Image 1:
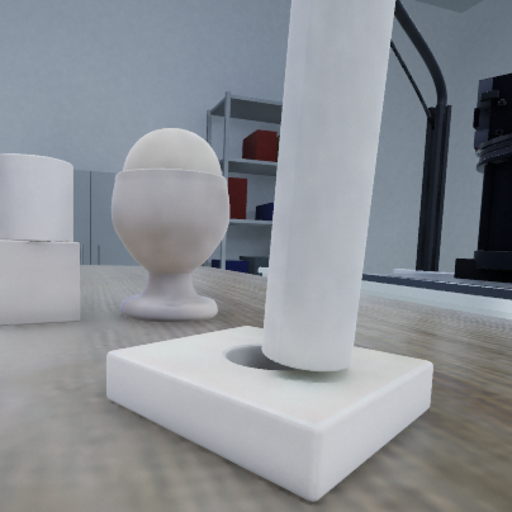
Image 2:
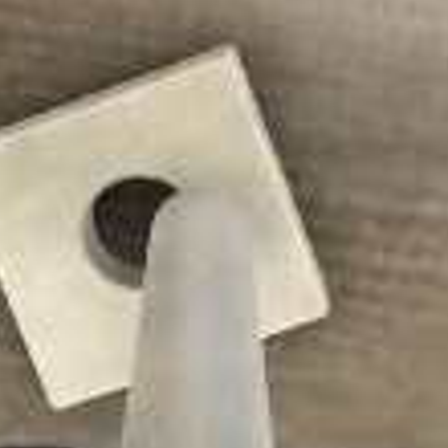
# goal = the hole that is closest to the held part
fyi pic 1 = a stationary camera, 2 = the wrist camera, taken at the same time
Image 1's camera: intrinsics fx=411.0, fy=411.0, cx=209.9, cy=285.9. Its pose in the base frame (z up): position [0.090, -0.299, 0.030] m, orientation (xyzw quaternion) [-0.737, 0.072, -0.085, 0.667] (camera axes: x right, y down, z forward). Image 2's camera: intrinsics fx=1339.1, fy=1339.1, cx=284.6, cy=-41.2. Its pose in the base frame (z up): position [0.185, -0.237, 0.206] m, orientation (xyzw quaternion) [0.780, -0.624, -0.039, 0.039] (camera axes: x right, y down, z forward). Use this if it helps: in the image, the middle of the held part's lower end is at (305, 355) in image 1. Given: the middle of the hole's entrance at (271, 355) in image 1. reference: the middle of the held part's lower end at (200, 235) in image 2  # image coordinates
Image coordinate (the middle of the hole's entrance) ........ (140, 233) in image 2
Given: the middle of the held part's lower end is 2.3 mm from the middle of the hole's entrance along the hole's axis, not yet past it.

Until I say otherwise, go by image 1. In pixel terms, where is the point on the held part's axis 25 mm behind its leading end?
(323, 205)
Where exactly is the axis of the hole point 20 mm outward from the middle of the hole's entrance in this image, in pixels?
(275, 249)
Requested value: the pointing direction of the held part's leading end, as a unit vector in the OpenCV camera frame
[-0.08, 0.98, 0.16]
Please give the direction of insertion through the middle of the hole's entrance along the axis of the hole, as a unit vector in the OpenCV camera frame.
[-0.03, 0.99, 0.10]
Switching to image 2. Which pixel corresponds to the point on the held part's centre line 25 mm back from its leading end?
(202, 292)
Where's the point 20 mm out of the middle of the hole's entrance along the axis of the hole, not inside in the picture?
(122, 279)
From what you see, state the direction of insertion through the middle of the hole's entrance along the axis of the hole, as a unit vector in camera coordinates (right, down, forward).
[0.01, -0.11, 0.99]
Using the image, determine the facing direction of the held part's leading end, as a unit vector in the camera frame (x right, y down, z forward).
[-0.07, -0.09, 0.99]
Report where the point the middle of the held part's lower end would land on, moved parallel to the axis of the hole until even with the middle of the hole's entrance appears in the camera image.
(201, 230)
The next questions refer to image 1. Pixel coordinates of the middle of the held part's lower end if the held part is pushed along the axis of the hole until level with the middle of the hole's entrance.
(304, 369)
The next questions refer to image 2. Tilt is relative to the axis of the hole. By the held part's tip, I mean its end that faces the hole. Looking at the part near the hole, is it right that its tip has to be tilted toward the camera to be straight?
Yes
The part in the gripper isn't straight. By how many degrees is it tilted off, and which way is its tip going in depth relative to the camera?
2°, tip away from the camera
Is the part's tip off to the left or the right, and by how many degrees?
The left, 4°
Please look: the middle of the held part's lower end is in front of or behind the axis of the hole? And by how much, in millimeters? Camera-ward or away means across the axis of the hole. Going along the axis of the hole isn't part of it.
3 mm in front
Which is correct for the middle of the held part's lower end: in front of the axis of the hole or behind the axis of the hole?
in front
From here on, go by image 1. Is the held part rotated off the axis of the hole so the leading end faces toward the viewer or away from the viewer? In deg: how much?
3 degrees away
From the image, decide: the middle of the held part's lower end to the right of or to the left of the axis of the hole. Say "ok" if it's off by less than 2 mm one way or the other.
right
